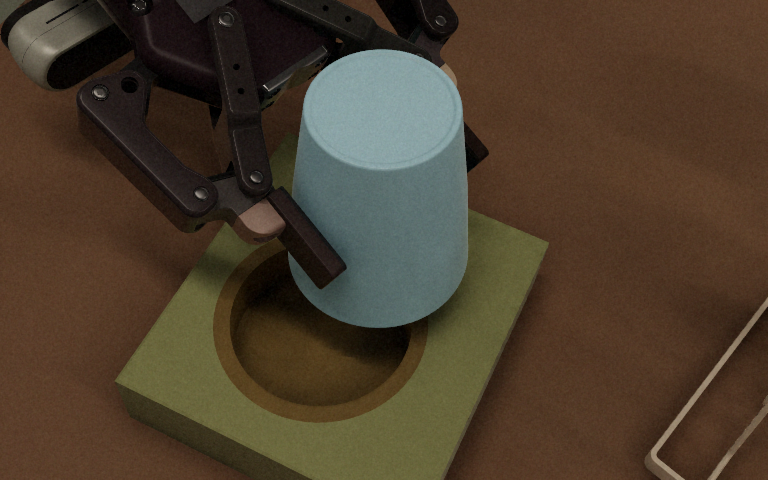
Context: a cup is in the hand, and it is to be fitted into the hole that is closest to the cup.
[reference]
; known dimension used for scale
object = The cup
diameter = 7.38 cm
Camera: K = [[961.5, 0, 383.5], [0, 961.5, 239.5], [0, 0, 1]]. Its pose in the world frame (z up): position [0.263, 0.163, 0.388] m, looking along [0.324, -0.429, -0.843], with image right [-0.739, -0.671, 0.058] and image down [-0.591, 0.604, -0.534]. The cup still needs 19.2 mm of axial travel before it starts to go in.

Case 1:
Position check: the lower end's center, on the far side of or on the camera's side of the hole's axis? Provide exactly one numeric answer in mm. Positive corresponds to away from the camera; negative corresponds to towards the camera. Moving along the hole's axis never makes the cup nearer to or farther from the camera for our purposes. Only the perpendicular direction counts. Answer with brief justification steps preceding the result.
Lower end at (378, 249), hole at (321, 320)
Gap along the axis ≈ 19.2 mm
Pushed straight in, it lands at (375, 272)
Its miss has a component of 50.1 px away from the camera
Scale that way ≈ 2.11 px/mm
Offset = 50.1 / 2.11 = 23.7 mm
Answer: 23.7
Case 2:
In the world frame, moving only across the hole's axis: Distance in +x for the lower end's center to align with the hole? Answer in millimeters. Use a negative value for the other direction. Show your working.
Move right ≈ -21.4 mm, along [-0.76, -0.65, 0.00]
Move away from the camera ≈ -23.7 mm, along [0.65, -0.76, 0.00]
x: -21.4 × -0.76 + -23.7 × 0.65 = 0.9 mm
Answer: 0.9
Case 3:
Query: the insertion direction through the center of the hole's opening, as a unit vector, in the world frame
[0.00, 0.00, -1.00]
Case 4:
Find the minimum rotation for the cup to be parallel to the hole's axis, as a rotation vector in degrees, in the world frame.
[0, -3, 0]
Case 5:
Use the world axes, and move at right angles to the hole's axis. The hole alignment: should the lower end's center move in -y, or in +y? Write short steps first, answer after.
Move right ≈ -21.4 mm, along [-0.76, -0.65, 0.00]
Move away from the camera ≈ -23.7 mm, along [0.65, -0.76, 0.00]
y: -21.4 × -0.65 + -23.7 × -0.76 = 31.9 mm
Answer: +y
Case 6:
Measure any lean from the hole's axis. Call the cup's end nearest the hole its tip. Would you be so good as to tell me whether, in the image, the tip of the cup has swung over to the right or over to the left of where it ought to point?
It has swung 2° over to the right.
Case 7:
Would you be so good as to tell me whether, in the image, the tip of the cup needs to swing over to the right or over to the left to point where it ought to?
It needs to swing 2° over to the left.
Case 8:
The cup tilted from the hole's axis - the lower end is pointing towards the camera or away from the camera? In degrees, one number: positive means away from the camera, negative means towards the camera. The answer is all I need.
-2
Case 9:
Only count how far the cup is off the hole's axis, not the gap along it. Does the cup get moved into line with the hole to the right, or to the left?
left
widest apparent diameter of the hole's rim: 182 px
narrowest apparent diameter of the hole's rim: 163 px
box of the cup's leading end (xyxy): [288, 177, 467, 328]
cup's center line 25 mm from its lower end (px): (379, 212)
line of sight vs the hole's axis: 28°
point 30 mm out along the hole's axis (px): (321, 283)
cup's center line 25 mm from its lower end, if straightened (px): (381, 214)
